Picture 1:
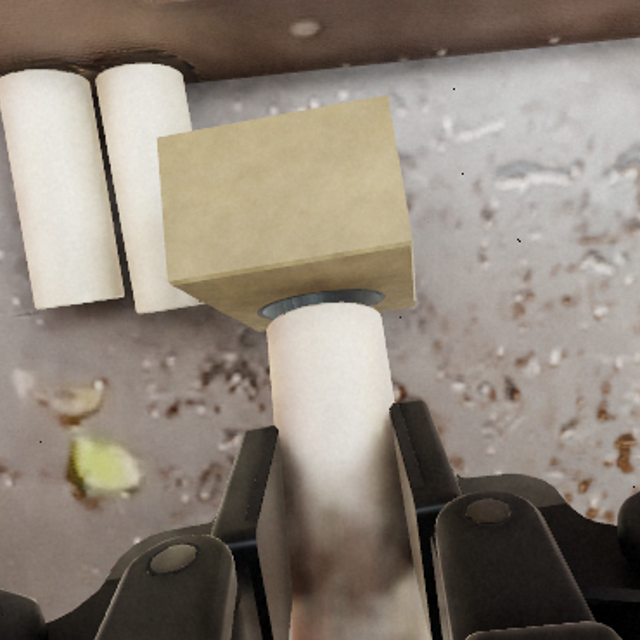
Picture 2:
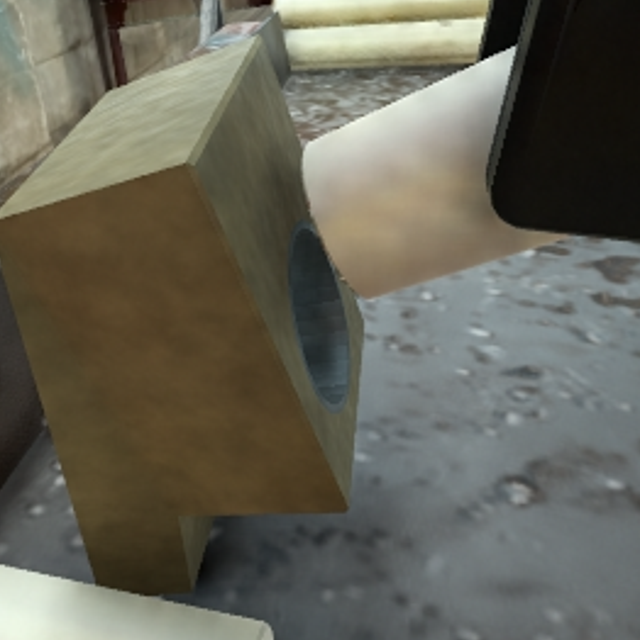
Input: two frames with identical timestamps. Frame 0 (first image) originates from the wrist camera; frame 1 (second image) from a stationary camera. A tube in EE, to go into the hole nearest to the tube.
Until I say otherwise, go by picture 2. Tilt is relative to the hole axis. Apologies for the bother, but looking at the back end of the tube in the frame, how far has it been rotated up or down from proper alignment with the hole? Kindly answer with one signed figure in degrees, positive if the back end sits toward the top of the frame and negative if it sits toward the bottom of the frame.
+8°
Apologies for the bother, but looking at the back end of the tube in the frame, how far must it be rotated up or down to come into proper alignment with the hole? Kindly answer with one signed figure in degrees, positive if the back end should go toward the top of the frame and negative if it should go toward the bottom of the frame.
-8°
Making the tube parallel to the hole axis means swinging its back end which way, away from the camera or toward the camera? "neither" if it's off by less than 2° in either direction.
Away
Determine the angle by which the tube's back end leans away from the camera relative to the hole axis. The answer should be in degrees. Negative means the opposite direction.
-5
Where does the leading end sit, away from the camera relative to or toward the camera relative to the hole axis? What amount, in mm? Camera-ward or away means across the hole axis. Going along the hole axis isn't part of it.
Toward, 5.8 mm
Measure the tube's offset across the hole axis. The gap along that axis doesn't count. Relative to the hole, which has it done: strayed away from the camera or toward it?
toward
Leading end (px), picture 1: x=324, y=323
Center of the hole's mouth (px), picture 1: x=322, y=306
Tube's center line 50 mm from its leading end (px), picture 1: x=358, y=611
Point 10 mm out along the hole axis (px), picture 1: x=328, y=351
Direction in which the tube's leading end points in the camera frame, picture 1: [-0.14, -0.92, 0.37]
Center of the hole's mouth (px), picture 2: x=322, y=315
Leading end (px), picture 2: x=340, y=220
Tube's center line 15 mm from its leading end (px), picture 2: x=456, y=175
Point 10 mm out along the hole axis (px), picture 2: x=393, y=303
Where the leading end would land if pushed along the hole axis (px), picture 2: x=293, y=231
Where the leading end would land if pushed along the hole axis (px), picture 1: x=320, y=291
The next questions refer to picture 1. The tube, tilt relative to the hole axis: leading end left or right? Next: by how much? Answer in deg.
Right, 1°
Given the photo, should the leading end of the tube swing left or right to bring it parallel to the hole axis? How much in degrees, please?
Left, 1°
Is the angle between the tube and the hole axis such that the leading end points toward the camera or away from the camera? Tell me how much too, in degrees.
Away, 9°
